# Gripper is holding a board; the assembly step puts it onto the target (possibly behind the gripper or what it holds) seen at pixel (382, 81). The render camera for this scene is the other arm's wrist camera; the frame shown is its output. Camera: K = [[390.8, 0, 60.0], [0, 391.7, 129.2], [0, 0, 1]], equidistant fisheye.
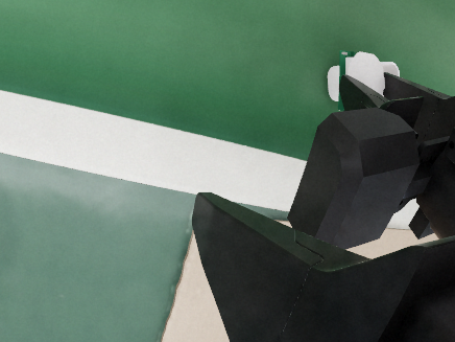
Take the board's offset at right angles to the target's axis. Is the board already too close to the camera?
Yes
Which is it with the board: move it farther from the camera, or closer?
Move it farther from the camera, 28 mm.
